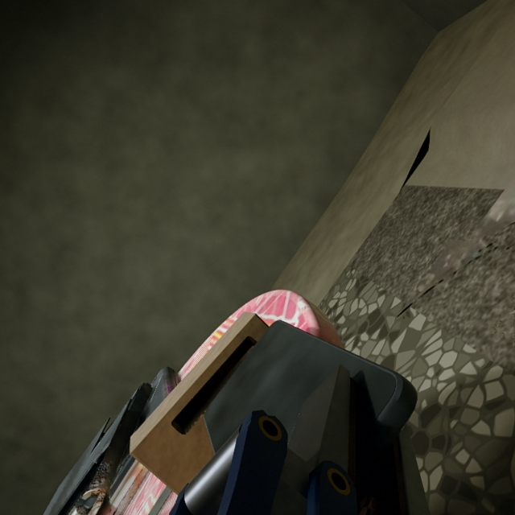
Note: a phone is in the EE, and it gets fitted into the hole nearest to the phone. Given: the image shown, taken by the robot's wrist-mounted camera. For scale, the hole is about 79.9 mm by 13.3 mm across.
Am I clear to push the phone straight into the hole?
Not yet. Tilt the phone's back end 2° right and 4° toward the top of the picture, pivoting on its leading end. Turn it 5° clockwise, as seen from its back end. Move the phone 11.2 mm left and 15.3 mm toward the bottom of the picture. Then push it straight in.

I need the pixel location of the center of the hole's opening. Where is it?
[217, 384]

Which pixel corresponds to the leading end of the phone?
[244, 368]

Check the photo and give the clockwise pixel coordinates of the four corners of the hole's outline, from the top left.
[249, 334], [262, 346], [183, 436], [169, 423]

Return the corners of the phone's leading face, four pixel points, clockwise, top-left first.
[271, 322], [281, 330], [215, 416], [205, 409]

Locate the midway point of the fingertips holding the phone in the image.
[352, 414]

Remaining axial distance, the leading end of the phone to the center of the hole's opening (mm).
Hard to tell from nearly end-on: about 25 to 59 mm. A side view would help.

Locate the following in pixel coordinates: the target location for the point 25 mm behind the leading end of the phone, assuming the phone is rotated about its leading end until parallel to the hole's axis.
[253, 375]

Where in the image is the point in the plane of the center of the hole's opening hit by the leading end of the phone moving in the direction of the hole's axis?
[233, 361]

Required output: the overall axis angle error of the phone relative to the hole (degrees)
4
